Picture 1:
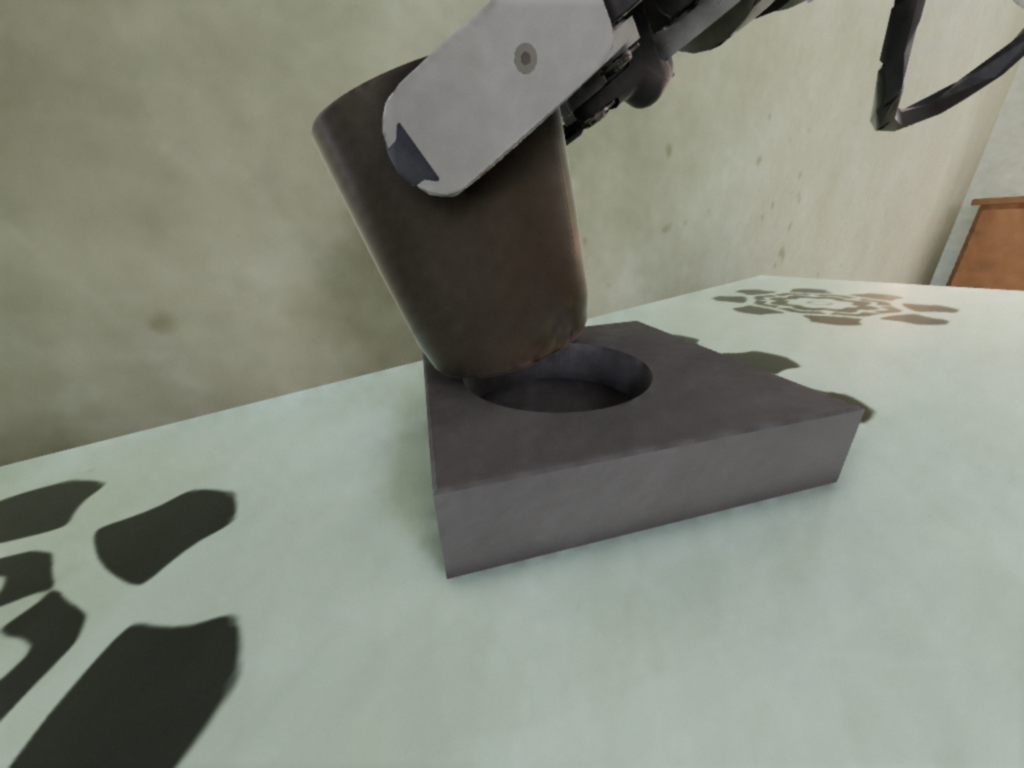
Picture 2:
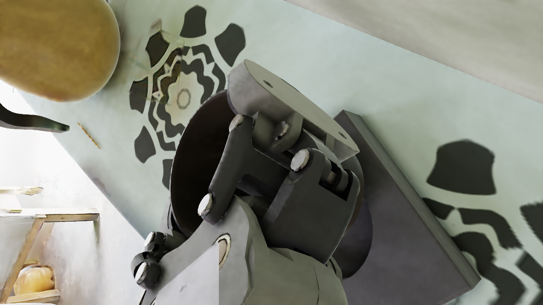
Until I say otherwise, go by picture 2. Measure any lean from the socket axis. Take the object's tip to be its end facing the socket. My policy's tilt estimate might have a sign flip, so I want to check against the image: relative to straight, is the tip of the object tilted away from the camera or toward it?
The tip is tilted toward the camera.
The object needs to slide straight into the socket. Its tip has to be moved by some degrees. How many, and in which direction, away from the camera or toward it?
9 degrees, away from the camera.
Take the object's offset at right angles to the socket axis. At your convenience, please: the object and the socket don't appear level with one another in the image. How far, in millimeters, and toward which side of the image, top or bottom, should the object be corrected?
Toward the bottom, 20 mm
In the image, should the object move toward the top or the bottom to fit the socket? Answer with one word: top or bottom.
bottom
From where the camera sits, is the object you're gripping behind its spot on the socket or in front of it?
In front
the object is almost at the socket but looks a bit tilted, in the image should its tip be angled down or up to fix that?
its tip should be angled up.
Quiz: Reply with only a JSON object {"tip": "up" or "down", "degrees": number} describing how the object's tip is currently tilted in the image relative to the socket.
{"tip": "down", "degrees": 12}
